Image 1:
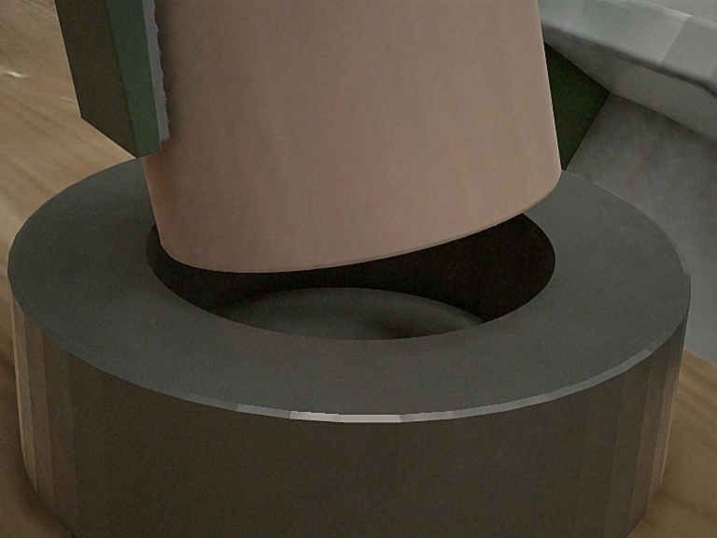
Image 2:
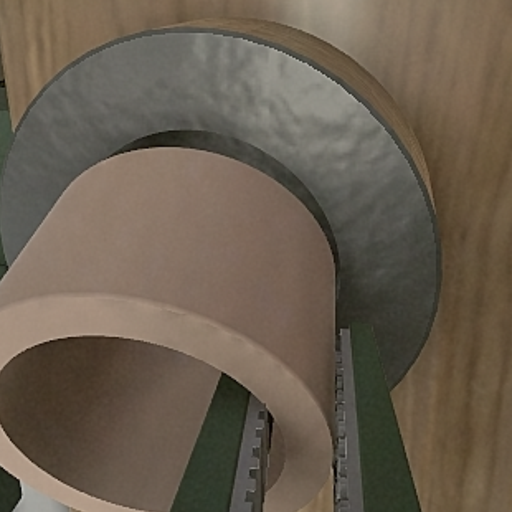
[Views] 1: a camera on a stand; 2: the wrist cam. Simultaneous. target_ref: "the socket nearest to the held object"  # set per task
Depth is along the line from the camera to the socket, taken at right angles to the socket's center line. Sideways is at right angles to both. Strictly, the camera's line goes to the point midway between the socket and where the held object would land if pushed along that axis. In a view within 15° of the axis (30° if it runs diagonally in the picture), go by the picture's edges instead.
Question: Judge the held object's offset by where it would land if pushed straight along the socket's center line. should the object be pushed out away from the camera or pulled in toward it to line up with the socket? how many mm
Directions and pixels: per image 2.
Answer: pushed out away from the camera, 3.5 mm
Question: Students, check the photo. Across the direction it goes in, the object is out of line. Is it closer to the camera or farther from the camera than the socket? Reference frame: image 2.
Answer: Closer
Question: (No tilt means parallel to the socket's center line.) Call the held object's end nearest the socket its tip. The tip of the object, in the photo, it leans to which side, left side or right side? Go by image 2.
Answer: left
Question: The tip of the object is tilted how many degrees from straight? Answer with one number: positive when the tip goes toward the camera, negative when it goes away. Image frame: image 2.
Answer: +8.2°
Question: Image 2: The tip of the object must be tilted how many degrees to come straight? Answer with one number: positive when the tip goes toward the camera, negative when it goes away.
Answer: -8.2°
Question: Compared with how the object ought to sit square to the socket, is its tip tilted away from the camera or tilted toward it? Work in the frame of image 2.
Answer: Toward it
